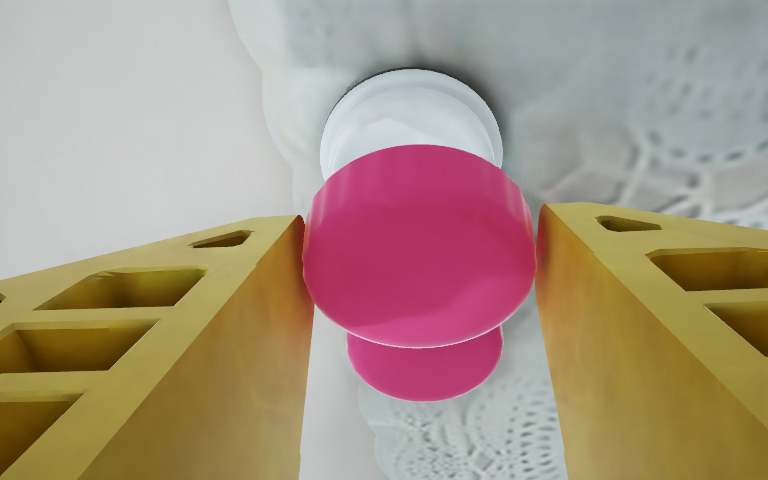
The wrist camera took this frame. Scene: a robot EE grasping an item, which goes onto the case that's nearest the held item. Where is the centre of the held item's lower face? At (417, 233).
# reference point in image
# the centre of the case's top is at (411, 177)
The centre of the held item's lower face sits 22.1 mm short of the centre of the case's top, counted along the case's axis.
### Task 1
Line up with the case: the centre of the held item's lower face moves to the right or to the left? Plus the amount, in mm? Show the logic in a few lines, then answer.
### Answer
Leading end at (417, 233), case at (411, 177)
Gap along the axis ≈ 22.1 mm
Pushed straight on, it lands at (414, 149)
Its miss has a component of 4.1 px to the right
Scale that way ≈ 6.42 px/mm
Offset = 4.1 / 6.42 = 0.6 mm
Final answer: 0.6 mm left

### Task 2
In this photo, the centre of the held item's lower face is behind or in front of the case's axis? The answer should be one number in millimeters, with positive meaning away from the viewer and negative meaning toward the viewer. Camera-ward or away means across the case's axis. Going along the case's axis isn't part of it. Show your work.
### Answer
Leading end at (417, 233), case at (411, 177)
Gap along the axis ≈ 22.1 mm
Pushed straight on, it lands at (414, 149)
Its miss has a component of 28.0 px toward the viewer
Scale that way ≈ 5.6 px/mm
Offset = 28.0 / 5.6 = 5.0 mm
Final answer: -5.0

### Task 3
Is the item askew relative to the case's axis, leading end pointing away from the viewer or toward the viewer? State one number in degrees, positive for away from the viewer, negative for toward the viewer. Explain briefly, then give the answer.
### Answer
Leading end at (417, 233)
10 mm back along its center line: (419, 292)
If it were straight, that would be at (419, 283)
The difference has a component of 9.4 px away from the viewer
At about 6.58 px/mm, that's 9.4 / 6.58 = 1.4 mm
Its back end leans asin(1.4 / 10) = 8° that way, so its leading end points toward the viewer
Final answer: -8

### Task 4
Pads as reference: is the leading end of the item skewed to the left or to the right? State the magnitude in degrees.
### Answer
0°

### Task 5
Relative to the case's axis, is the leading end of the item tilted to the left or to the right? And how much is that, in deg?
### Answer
0°
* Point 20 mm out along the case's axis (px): (413, 254)
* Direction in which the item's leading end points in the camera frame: [0.01, -0.70, 0.71]
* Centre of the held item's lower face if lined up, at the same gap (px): (413, 264)
